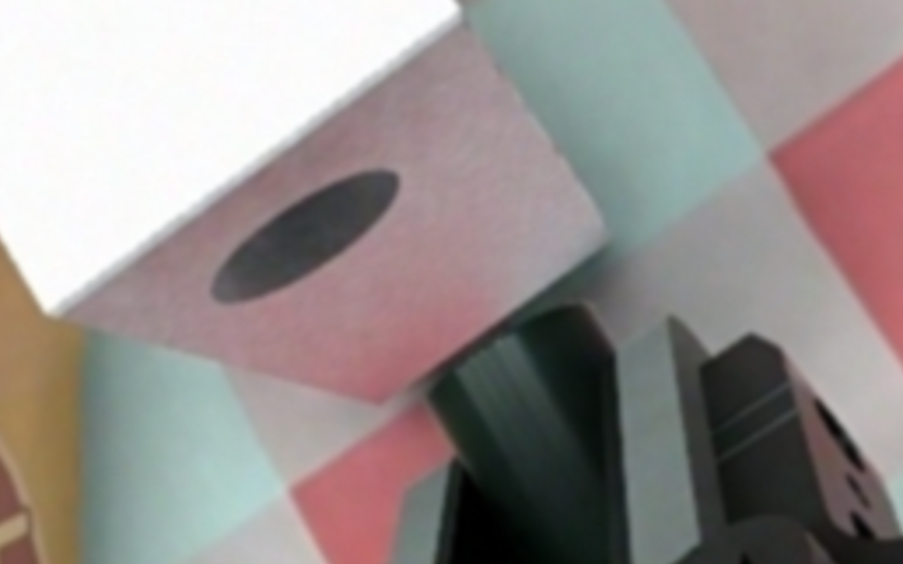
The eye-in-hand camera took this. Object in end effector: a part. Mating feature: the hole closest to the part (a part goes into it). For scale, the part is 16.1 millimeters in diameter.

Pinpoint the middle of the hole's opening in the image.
(307, 238)
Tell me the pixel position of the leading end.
(506, 350)
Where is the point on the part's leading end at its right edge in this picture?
(588, 301)
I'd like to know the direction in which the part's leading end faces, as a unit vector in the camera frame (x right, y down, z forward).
[-0.50, -0.82, 0.27]
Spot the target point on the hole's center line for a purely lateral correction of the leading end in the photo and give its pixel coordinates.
(418, 407)
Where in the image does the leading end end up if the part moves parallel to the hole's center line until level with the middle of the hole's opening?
(392, 184)
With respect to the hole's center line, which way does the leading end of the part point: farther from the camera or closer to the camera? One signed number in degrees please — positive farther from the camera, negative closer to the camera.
-1
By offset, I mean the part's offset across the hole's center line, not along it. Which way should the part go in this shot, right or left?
It should go left.
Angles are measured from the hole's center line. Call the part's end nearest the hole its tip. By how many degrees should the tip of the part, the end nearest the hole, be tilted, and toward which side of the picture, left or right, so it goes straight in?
4° to the left
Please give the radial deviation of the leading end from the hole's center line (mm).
8.8 mm
